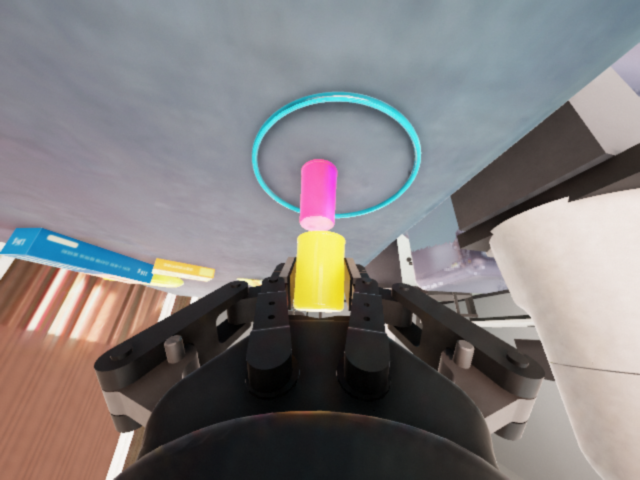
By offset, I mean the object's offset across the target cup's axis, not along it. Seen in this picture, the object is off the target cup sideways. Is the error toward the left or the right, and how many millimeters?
Toward the right, 4 mm

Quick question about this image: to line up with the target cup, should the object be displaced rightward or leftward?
It should be displaced leftward.

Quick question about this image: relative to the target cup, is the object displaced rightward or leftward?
It's displaced rightward.
